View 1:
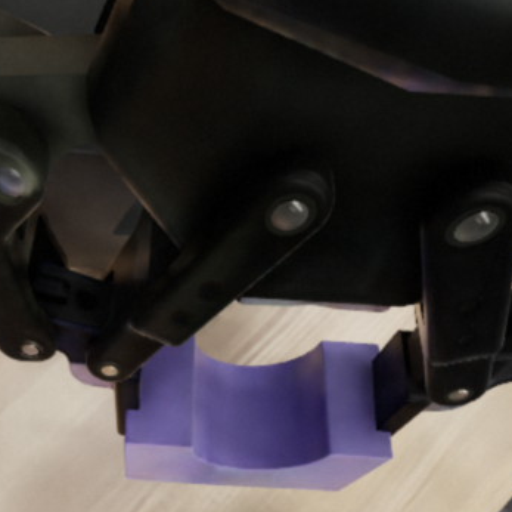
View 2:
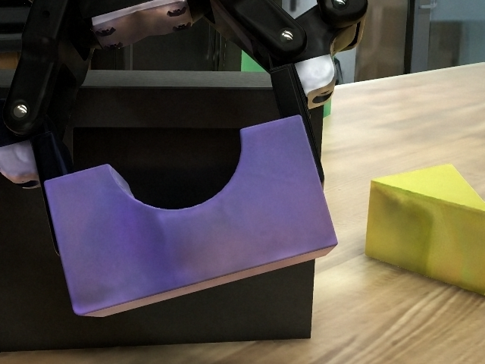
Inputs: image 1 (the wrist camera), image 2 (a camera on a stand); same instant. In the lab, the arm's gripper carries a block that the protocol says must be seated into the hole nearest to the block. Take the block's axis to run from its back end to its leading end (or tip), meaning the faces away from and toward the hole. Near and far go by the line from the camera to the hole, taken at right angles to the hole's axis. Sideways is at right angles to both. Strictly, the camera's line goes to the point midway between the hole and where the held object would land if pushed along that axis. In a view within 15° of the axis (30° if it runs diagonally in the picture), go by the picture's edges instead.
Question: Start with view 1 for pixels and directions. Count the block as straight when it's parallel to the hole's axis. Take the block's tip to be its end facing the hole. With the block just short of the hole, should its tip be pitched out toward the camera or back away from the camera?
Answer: Out toward the camera

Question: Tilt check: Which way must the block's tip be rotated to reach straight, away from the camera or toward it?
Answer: The tip must be rotated 26° toward the camera.

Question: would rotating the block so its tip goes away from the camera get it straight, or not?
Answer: no

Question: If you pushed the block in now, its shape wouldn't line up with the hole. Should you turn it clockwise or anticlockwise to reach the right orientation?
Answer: Turn it clockwise.

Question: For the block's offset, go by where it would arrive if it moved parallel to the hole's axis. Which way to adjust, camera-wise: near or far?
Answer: Near.

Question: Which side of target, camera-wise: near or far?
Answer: Far.
